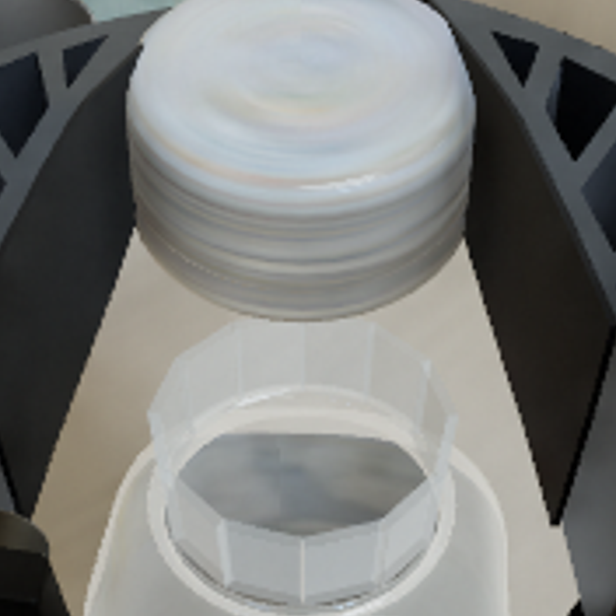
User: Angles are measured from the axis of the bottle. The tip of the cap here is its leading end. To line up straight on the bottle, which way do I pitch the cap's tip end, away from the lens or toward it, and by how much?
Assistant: Toward the lens, 5°

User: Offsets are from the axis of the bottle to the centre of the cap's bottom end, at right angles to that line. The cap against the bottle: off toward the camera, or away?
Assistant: away

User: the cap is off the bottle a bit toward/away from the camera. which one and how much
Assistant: away, 22 mm
